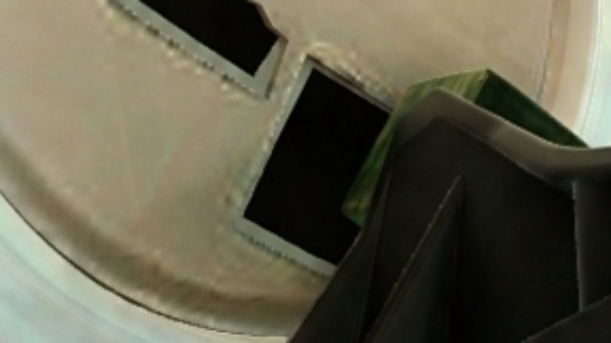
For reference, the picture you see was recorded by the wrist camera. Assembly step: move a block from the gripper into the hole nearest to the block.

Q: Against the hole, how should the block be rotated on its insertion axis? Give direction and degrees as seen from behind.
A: Anticlockwise 7°
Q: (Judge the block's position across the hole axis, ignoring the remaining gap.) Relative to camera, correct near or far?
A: Near
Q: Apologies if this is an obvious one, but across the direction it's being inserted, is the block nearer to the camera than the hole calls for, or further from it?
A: further
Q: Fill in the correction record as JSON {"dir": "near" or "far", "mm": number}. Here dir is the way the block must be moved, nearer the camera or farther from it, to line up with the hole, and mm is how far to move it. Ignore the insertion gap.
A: {"dir": "near", "mm": 18}
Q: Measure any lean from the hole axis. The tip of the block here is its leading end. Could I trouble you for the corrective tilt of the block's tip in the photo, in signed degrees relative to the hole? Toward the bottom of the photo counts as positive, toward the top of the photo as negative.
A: -3°
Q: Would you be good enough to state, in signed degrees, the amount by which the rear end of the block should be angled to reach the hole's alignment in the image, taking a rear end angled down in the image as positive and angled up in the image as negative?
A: +3°
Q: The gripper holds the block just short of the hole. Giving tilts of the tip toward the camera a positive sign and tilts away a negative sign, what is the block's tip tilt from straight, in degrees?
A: -13°
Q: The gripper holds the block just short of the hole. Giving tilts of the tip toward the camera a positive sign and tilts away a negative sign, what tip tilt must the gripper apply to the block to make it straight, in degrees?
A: +13°
